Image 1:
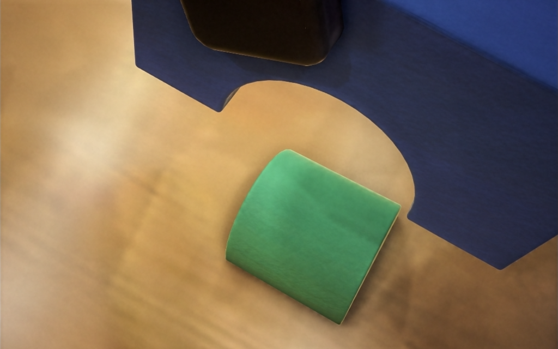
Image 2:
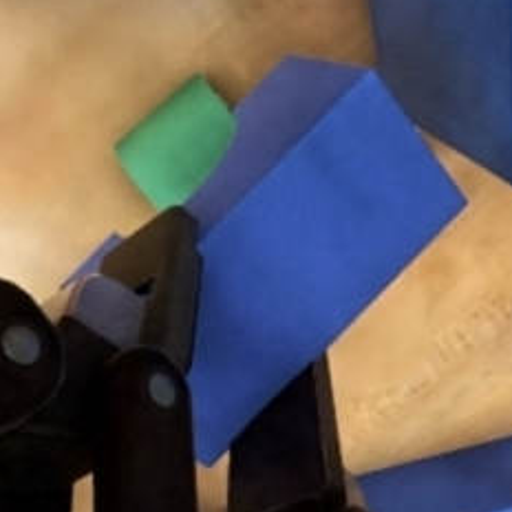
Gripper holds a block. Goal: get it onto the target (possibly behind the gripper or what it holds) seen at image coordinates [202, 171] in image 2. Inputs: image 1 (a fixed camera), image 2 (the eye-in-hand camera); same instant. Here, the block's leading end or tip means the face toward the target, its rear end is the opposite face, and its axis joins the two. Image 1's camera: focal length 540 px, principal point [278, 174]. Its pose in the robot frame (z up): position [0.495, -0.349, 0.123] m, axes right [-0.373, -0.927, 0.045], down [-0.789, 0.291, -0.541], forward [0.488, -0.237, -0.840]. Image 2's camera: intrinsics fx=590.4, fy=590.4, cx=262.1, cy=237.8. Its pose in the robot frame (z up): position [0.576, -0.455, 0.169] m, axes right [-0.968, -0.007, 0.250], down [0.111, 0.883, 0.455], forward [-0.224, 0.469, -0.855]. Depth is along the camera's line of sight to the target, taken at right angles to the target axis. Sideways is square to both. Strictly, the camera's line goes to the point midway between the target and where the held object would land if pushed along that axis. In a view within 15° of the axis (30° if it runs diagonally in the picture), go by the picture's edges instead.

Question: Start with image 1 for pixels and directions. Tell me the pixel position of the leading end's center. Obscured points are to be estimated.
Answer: [351, 99]
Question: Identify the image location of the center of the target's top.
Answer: [322, 201]
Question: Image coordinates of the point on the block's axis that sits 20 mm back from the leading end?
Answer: [387, 25]
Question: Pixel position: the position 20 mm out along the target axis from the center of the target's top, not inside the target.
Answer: [332, 156]
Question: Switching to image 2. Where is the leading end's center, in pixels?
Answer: [224, 220]
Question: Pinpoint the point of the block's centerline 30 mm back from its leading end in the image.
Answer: [269, 268]
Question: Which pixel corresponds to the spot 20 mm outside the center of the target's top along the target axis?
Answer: [214, 198]
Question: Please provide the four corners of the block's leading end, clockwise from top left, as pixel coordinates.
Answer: [286, 52], [373, 160], [170, 369], [57, 288]
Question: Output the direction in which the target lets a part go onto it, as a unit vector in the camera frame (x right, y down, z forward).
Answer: [-0.25, -0.46, 0.85]
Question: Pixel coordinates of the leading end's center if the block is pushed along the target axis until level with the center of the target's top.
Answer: [200, 166]
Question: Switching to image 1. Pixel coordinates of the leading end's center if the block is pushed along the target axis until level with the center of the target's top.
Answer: [327, 197]
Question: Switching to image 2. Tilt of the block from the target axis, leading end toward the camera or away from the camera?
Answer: Away
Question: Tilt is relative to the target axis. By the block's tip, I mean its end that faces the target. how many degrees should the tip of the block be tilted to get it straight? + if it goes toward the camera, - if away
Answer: +4°
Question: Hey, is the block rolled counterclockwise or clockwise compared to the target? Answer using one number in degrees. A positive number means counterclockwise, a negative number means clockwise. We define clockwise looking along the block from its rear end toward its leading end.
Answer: 2
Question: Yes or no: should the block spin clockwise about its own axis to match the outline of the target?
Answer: Yes
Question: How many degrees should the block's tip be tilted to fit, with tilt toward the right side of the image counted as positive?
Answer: 8°
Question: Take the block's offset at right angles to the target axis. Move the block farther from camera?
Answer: Yes
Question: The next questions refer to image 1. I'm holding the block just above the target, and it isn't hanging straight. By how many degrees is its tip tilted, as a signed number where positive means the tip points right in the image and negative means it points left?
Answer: -9°
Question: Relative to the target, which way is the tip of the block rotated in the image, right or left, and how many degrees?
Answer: Left, 9 degrees
